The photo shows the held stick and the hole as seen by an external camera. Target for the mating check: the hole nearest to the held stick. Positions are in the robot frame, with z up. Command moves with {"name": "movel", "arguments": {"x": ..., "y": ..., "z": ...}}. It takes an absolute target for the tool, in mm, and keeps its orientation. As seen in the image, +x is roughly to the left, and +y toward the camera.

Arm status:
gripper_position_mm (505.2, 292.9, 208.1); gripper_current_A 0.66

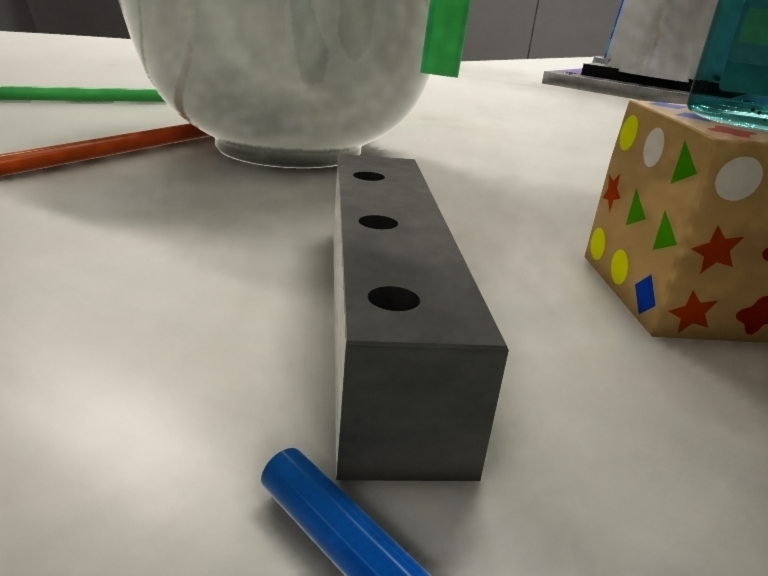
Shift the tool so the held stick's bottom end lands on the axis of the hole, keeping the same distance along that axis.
{"name": "movel", "arguments": {"x": 514.9, "y": 291.2, "z": 208.1}}

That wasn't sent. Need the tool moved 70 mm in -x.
{"name": "movel", "arguments": {"x": 435.2, "y": 292.9, "z": 208.1}}
